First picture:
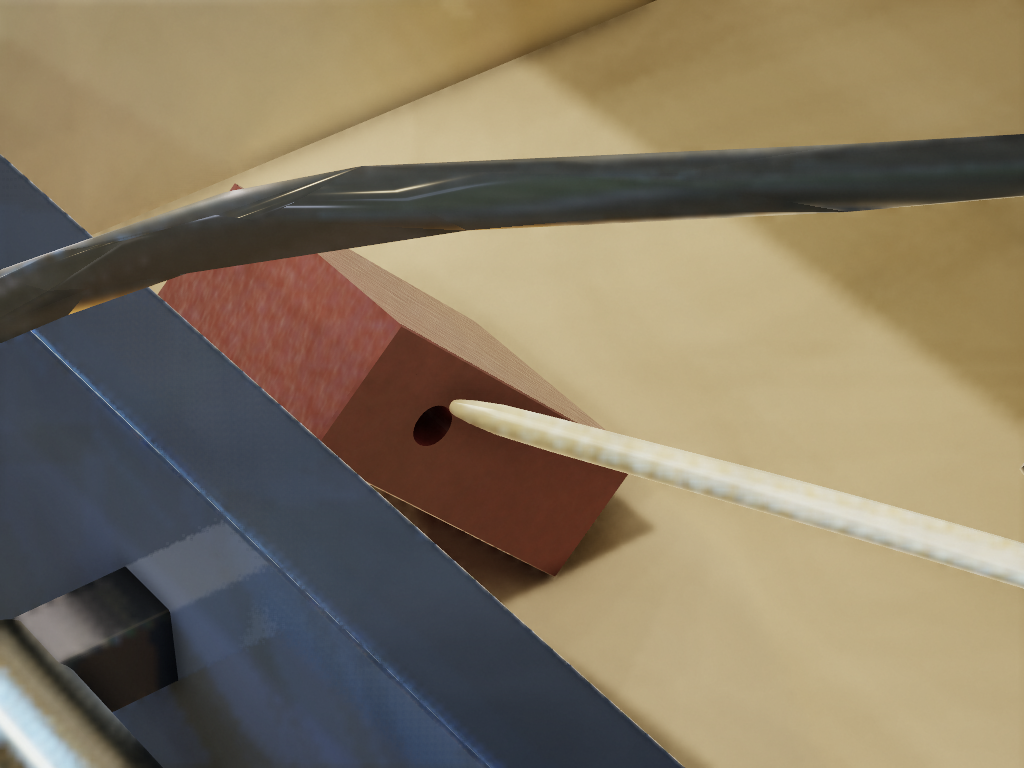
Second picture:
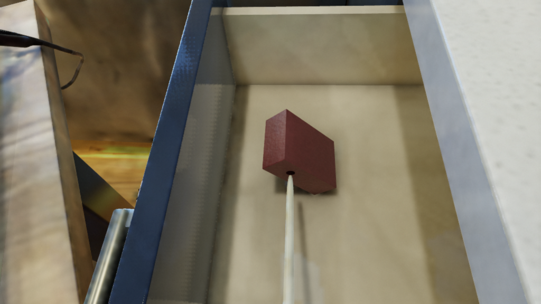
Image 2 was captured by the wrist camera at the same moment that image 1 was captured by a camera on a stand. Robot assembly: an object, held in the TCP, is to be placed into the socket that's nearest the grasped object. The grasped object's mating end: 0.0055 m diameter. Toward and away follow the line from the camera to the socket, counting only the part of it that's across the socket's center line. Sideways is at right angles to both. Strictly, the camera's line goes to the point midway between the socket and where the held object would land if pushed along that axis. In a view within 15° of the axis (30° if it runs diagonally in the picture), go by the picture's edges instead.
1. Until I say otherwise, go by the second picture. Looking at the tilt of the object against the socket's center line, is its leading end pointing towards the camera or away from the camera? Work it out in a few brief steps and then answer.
If it were straight, the object would be seen about 63° from end-on
It's seen about 41° from end-on
Its rear end leans 63 - 41 = 22° towards the camera, so its leading end points away from the camera
Answer: away
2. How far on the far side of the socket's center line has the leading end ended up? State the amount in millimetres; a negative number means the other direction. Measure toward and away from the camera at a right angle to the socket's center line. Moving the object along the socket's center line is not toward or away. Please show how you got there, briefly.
The second picture: leading end at (290, 175), socket at (290, 172)
The first picture: leading end at (453, 406), socket at (432, 425)
Let g be the gap along the axis, d the offset away from the second picture's camera, and s the offset to the right in the second picture
s ≈ 0.0 mm
In the second picture it looks 2.4 mm out along the axis: 0.89 g + 0.46 d = 2.4
In the first picture it looks -4.8 mm across the axis (down is positive): 0.56 d - 0.83 s = -4.8
Solving: g = 7.1 mm, d = -8.6 mm
Answer: -8.6
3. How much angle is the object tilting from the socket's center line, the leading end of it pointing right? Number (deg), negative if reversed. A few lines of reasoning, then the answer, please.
Leading end at (290, 175)
50 mm back along its center line: (289, 220)
If it were straight, that would be at (289, 233)
The difference has a component of 0.3 px right
At about 1.34 px/mm, that's 0.3 / 1.34 = 0.2 mm
Its rear end leans asin(0.2 / 50) = 0° that way
Answer: 0
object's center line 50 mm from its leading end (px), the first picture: (615, 452)
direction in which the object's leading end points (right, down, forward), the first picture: [-0.52, -0.14, 0.84]
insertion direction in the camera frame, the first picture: [-0.57, -0.48, 0.66]
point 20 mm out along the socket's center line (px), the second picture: (290, 193)
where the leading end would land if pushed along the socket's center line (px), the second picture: (290, 168)
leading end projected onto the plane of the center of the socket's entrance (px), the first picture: (430, 386)
